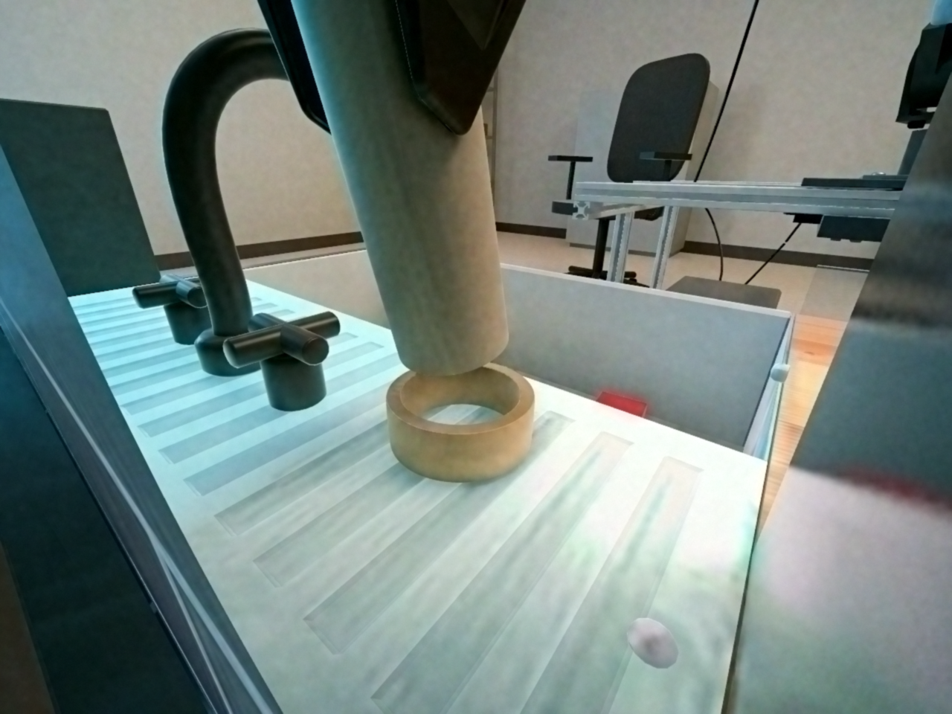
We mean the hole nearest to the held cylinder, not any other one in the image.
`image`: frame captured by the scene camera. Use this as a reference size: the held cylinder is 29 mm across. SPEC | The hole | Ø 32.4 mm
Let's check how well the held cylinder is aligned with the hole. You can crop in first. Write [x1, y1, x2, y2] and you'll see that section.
[130, 0, 680, 550]
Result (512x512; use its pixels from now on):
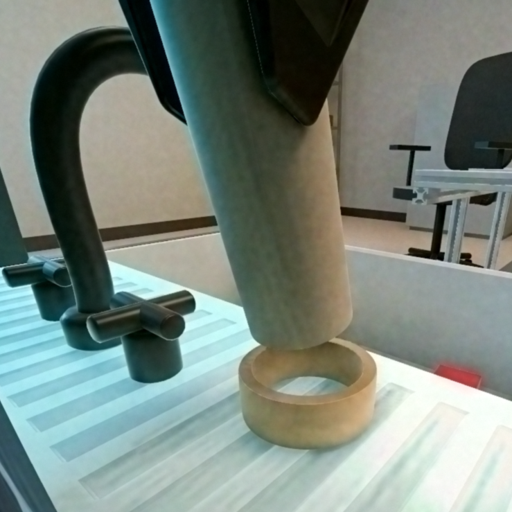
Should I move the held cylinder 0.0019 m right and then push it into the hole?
Not yet. Swing the held cylinder's top 10° right and 8° to the far side, pivoting on its leading end. Then make that move, and push it straight in.
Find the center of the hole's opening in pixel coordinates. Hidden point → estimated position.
(308, 363)
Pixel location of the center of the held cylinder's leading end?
(301, 319)
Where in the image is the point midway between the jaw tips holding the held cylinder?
(234, 114)
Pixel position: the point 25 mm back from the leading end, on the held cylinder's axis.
(283, 233)
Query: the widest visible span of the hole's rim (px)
111 px
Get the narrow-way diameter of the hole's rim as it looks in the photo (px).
55 px
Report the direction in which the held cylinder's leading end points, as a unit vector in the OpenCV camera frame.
[0.15, 0.83, 0.54]
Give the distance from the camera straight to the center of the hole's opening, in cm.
11.1 cm
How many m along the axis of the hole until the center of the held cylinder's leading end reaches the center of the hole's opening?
0.0138 m
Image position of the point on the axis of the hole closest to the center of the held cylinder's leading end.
(308, 320)
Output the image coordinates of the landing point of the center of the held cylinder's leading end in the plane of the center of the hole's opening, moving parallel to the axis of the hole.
(301, 362)
